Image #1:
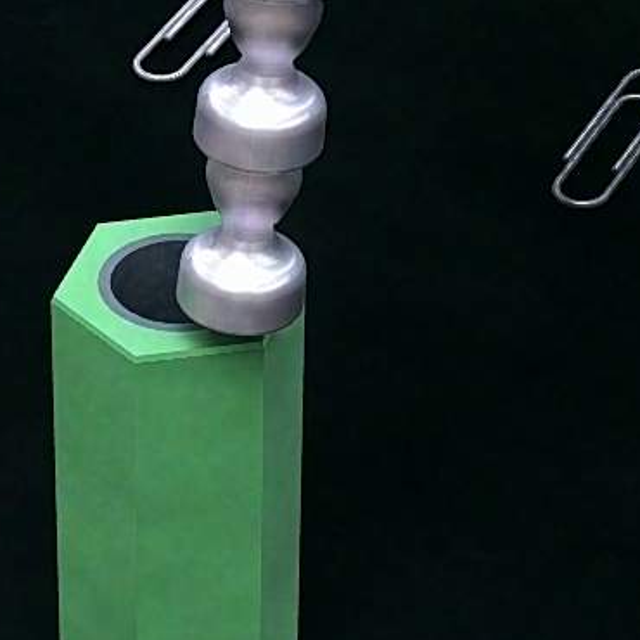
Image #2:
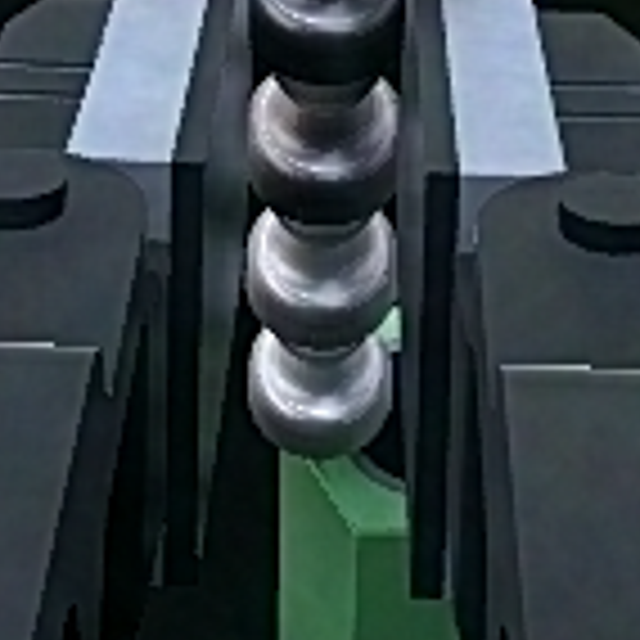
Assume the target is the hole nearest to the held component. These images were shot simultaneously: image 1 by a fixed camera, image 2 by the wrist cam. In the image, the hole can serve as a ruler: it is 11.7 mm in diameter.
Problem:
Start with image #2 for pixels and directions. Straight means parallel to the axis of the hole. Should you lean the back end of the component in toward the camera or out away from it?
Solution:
away
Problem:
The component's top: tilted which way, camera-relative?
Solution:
Toward the camera.
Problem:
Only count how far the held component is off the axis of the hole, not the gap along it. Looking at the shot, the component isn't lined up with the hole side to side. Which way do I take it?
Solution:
Right
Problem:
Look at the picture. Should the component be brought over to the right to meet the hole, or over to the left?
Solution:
right
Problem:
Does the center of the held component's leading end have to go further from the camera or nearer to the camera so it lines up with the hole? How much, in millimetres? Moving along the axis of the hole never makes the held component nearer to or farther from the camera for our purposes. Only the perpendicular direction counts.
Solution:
Further, 0.5 mm
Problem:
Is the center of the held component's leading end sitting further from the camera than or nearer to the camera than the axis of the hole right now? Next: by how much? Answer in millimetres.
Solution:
Nearer, 0.5 mm
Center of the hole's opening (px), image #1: (178,281)
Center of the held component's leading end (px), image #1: (239,302)
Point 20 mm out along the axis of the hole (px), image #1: (178,88)
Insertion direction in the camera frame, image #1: [0.00, 0.77, 0.64]
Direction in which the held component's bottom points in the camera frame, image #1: [-0.09, 0.81, 0.58]
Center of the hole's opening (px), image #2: (426,414)
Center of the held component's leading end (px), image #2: (320,393)
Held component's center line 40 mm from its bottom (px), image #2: (326,85)
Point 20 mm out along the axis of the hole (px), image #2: (436,246)
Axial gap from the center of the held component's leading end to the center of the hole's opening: 2.5 mm
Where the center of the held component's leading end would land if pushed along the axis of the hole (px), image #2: (319,413)
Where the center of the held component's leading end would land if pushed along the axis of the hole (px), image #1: (239,326)
